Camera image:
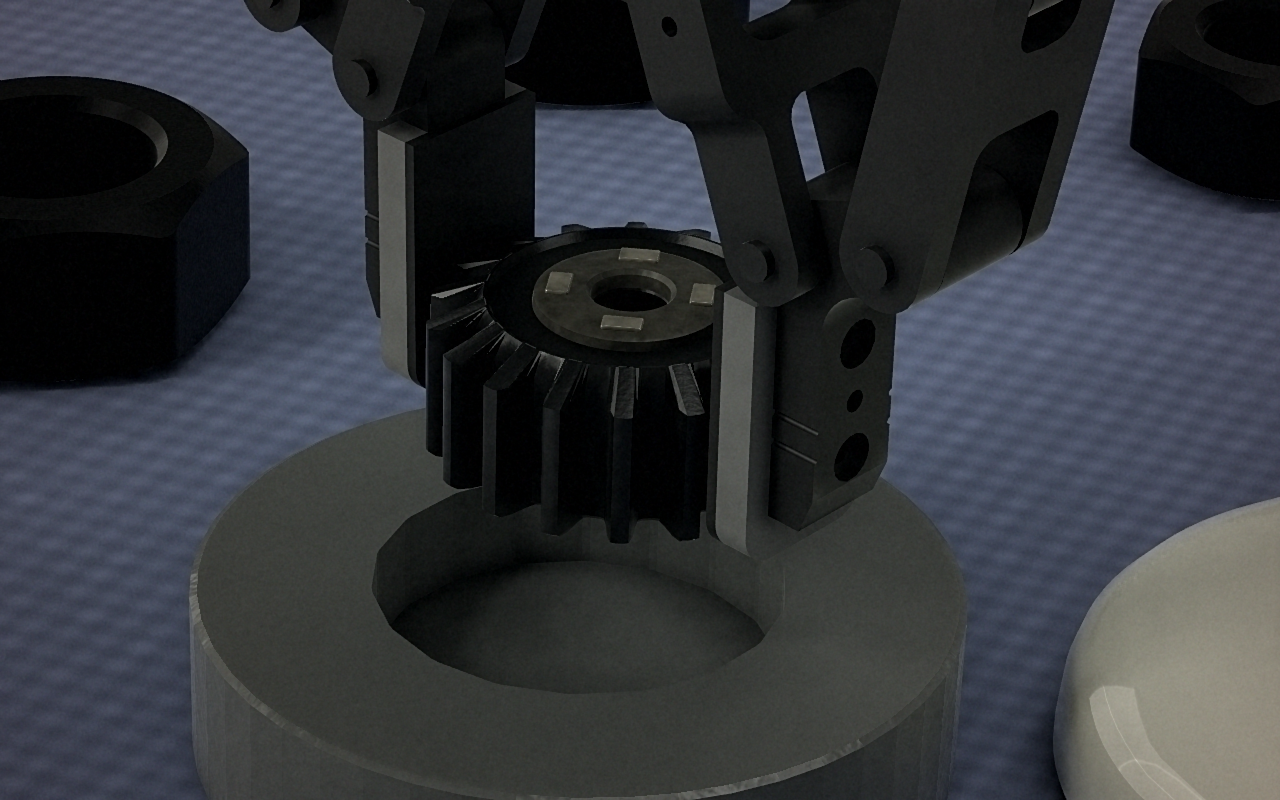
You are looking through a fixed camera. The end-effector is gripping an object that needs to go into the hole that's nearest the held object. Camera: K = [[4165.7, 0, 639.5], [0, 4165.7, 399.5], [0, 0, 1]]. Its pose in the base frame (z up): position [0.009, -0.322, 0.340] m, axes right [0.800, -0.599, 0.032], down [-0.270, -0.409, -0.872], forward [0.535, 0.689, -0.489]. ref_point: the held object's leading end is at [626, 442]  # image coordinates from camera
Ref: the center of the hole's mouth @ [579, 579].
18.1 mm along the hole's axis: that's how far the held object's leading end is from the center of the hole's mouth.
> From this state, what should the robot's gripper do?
Shift the object 5 mm to the left and 5 mm nearer to the camera. Then push it straight in.
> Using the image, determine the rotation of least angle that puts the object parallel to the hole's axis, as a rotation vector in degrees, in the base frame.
[0, 1, 0]
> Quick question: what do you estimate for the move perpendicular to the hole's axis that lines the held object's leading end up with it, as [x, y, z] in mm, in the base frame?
[-7.3, -0.5, 0.0]
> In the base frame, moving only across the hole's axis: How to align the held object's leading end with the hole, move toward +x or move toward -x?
-x
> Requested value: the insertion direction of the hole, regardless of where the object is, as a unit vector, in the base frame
[0.00, 0.00, -1.00]
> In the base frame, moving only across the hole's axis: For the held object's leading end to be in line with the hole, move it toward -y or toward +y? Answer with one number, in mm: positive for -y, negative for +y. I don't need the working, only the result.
1
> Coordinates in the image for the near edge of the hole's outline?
[574, 694]
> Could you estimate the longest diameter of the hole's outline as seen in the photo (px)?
412 px
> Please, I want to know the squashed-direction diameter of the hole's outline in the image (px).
217 px
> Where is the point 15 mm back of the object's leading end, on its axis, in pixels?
[629, 341]
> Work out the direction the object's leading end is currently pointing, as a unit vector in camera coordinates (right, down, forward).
[-0.03, 0.87, 0.50]
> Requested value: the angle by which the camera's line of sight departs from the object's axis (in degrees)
60 degrees
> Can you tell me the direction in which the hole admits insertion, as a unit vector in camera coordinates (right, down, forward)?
[-0.03, 0.87, 0.49]
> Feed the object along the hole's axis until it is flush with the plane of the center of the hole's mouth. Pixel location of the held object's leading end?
[621, 561]
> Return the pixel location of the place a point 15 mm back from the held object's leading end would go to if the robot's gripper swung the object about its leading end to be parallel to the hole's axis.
[629, 341]
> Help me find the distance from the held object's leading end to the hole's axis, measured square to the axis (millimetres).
7 mm
